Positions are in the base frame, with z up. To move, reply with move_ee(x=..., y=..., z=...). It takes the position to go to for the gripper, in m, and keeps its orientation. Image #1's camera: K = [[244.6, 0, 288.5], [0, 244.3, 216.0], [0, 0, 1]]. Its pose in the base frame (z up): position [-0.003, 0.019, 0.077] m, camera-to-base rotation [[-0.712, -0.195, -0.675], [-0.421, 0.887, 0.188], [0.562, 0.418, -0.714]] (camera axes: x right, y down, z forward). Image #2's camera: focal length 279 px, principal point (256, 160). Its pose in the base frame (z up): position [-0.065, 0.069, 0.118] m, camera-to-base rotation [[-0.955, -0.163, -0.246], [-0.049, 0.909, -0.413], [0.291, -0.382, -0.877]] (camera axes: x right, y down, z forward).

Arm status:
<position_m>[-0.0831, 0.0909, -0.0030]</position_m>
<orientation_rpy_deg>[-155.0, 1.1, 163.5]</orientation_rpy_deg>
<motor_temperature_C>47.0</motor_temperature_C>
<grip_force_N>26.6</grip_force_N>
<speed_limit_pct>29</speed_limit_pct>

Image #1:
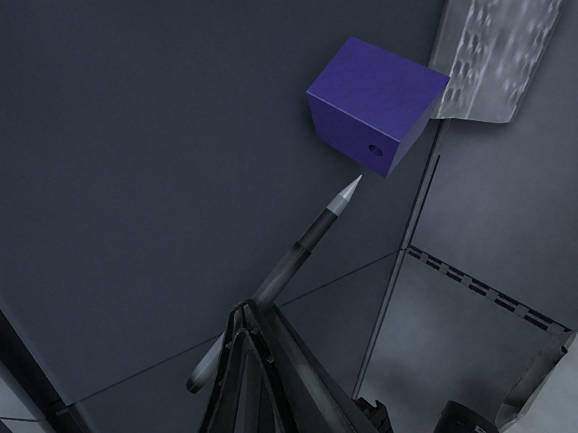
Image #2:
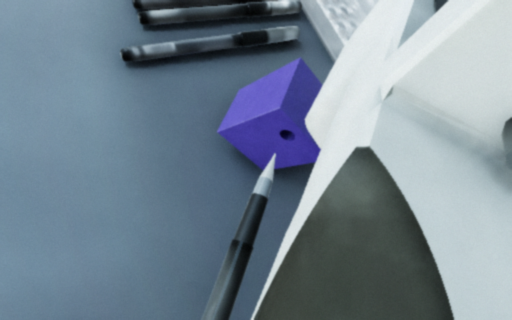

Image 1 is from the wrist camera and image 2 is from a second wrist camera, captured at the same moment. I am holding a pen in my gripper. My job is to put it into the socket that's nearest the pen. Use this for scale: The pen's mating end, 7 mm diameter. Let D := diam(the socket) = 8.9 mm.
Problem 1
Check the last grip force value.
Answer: 26.6 N
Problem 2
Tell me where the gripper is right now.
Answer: [-0.0831, 0.0909, -0.0030]
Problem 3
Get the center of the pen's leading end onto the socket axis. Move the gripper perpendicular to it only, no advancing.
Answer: move_ee(x=-0.0866, y=0.0920, z=-0.0086)
